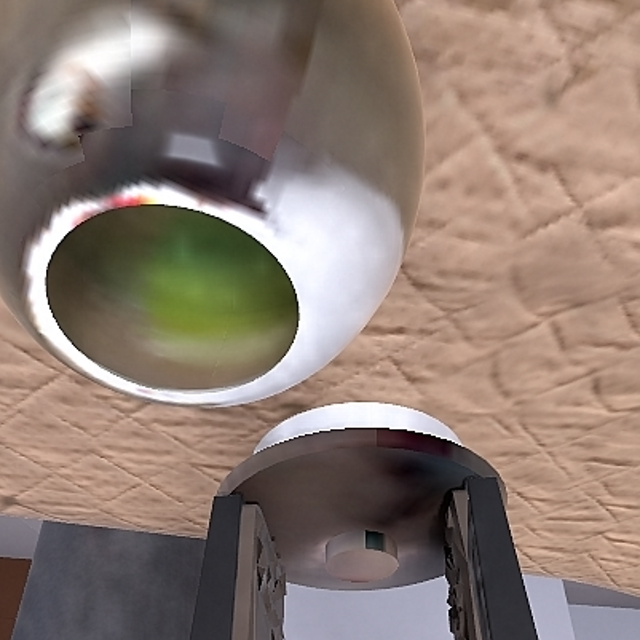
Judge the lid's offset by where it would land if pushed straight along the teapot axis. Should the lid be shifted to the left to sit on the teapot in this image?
Yes
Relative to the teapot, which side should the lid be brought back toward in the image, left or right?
Left
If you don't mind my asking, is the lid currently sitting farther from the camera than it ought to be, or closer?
farther
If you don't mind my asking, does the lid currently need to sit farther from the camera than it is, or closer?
closer
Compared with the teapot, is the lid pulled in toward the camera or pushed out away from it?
Pushed out
